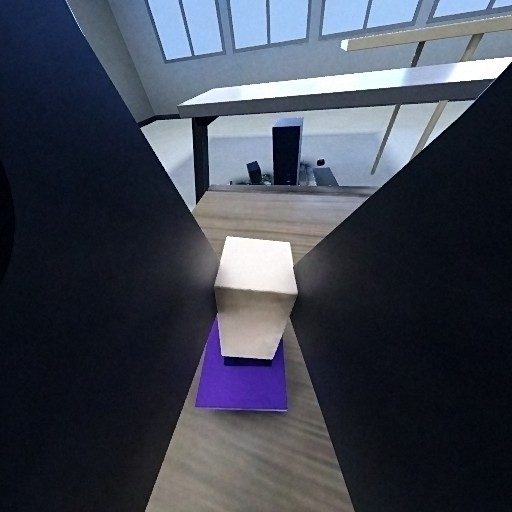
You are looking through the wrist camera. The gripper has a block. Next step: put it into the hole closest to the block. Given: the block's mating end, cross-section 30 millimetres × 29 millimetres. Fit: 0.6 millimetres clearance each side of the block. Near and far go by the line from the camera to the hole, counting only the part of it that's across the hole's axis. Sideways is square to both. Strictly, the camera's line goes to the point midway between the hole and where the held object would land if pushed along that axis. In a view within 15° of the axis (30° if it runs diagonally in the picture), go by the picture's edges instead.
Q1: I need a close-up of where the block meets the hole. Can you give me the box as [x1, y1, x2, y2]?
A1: [160, 240, 310, 390]
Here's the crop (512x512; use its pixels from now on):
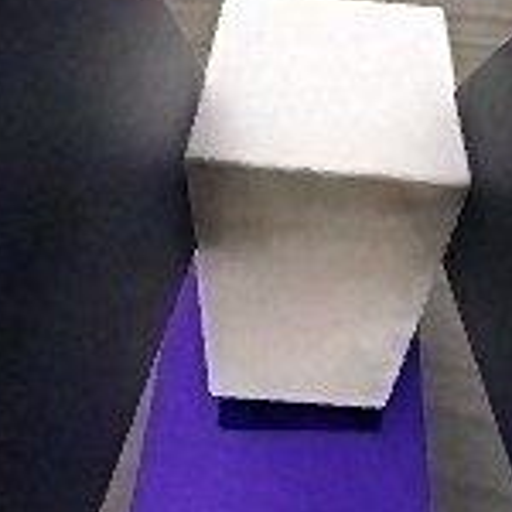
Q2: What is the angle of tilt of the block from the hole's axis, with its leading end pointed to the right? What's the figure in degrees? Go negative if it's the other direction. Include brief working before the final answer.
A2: Leading end at (304, 318)
50 mm back along its center line: (332, 142)
If it were straight, that would be at (252, 178)
The difference has a component of 88.6 px to the right
At about 7.97 px/mm, that's 88.6 / 7.97 = 11.1 mm
Its back end leans asin(11.1 / 50) = 13° that way, so its leading end points to the left
Answer: -13
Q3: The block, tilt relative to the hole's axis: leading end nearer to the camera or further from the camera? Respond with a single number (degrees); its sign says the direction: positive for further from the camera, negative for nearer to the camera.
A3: -1
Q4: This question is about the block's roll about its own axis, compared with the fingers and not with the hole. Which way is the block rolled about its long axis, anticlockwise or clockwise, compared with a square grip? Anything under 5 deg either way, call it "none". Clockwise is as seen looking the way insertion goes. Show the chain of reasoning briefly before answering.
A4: Across its leading end, its midline runs from (224, 311) to (383, 325)
Square in the fingers, that would run from (223, 314) to (383, 323)
So it's rolled about 2° clockwise
Answer: none
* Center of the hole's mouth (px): (302, 344)
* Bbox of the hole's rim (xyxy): [215, 270, 382, 431]
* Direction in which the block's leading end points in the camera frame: [-0.10, 0.74, 0.66]
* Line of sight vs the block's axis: 25 deg
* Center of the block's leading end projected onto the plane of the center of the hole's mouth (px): (313, 344)
